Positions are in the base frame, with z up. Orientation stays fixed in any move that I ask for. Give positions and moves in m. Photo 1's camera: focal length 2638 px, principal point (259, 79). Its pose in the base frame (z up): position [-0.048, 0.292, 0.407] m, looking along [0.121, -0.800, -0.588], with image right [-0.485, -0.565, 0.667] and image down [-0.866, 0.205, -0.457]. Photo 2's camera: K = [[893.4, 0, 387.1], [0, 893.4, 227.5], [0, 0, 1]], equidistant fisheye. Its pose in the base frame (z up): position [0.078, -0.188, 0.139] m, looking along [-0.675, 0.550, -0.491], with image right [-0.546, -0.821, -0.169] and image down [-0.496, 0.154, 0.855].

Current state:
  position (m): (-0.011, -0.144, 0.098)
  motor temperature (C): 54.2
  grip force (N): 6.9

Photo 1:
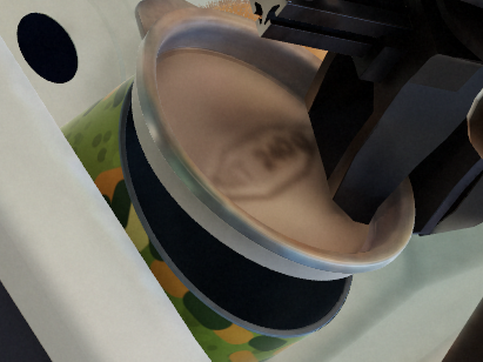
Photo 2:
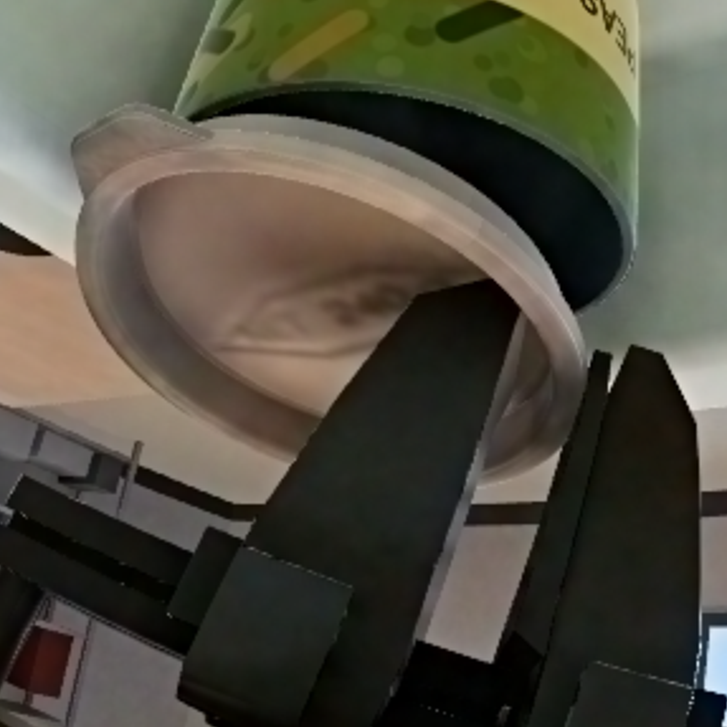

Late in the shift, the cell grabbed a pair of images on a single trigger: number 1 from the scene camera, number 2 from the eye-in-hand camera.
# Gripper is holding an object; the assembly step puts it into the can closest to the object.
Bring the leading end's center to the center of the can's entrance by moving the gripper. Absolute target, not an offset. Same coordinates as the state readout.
(-0.014, -0.148, 0.088)
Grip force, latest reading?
6.9 N
